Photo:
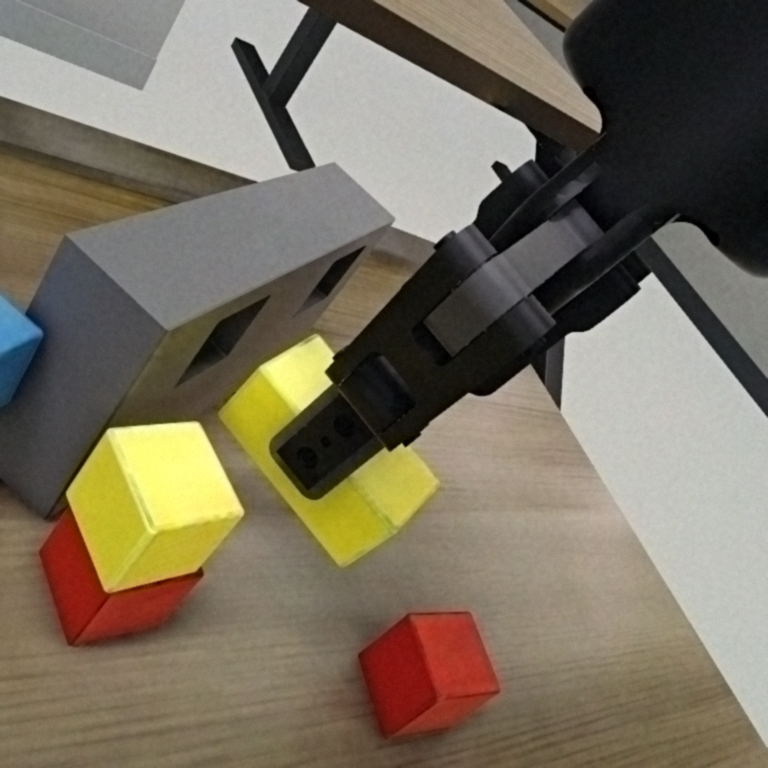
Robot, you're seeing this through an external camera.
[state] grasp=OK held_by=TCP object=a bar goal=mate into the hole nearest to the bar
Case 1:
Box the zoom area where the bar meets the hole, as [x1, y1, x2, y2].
[120, 250, 550, 680]
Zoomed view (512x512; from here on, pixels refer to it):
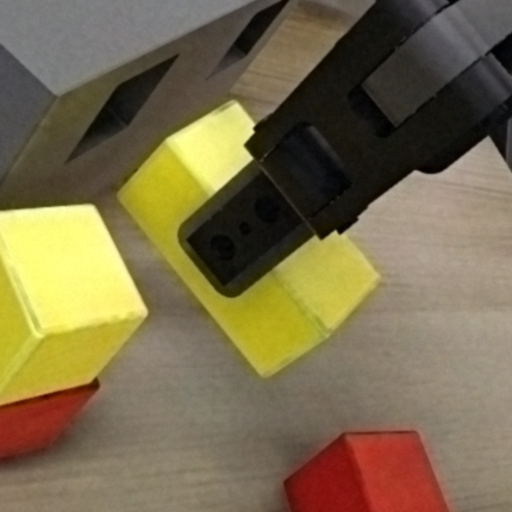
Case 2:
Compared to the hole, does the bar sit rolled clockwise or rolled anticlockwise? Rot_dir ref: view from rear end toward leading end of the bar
anticlockwise
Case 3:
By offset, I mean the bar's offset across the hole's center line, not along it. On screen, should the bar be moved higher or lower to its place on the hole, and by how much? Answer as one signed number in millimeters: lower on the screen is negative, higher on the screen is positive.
-2.1 mm
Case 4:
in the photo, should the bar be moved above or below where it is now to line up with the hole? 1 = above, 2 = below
2
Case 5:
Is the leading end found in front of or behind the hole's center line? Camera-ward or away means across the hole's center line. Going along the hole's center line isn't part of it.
behind
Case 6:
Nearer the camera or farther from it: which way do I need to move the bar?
Nearer the camera.
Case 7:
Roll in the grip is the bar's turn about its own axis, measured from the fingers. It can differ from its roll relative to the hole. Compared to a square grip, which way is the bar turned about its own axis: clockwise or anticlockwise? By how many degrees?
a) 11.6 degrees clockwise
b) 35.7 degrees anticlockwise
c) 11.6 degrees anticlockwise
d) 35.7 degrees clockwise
c
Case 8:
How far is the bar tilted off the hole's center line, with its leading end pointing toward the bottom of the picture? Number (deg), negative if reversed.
-7.4
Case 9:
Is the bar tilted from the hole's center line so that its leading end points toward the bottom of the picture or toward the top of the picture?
up
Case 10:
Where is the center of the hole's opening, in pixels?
(122, 108)
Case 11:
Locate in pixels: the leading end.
(175, 145)
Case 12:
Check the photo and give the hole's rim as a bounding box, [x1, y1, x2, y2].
[62, 52, 181, 166]
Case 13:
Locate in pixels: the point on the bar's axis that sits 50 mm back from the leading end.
(297, 295)
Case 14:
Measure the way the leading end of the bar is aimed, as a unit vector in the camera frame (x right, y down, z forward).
[-0.64, -0.77, 0.04]
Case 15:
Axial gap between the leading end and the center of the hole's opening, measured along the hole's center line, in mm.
16.1 mm
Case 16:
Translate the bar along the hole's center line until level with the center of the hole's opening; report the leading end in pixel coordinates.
(130, 103)
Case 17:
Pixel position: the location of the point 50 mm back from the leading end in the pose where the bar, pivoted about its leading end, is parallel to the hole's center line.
(315, 277)
